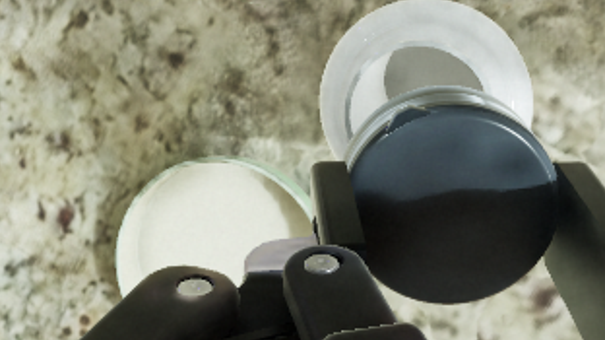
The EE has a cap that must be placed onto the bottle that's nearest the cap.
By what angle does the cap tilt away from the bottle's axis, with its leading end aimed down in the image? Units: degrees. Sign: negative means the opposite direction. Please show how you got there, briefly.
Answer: Leading end at (440, 181)
10 mm back along its center line: (448, 202)
If it were straight, that would be at (439, 191)
The difference has a component of 10.7 px down in the image
At about 5.27 px/mm, that's 10.7 / 5.27 = 2.0 mm
Its tail end leans asin(2.0 / 10) = 12° that way, so its leading end points up in the image
Final answer: -12
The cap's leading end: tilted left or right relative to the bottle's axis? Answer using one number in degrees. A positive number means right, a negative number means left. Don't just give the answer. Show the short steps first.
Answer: Leading end at (440, 181)
10 mm back along its center line: (448, 202)
If it were straight, that would be at (439, 191)
The difference has a component of 9.7 px right
At about 5.44 px/mm, that's 9.7 / 5.44 = 1.8 mm
Its tail end leans asin(1.8 / 10) = 10° that way, so its leading end points left
Final answer: -10
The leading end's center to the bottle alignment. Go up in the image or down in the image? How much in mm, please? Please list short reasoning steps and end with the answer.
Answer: Leading end at (440, 181), bottle at (418, 115)
Gap along the axis ≈ 10.5 mm
Pushed straight on, it lands at (441, 172)
Its miss has a component of 56.5 px down in the image
Scale that way ≈ 4.71 px/mm
Offset = 56.5 / 4.71 = 12.0 mm
Final answer: Up, 12.0 mm
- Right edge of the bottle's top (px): (496, 117)
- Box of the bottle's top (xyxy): [344, 40, 495, 188]
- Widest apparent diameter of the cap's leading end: 205 px
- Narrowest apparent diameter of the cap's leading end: 187 px
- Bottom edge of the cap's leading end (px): (435, 273)
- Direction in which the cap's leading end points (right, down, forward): [0.03, -0.27, 0.96]
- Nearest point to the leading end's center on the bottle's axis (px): (416, 121)
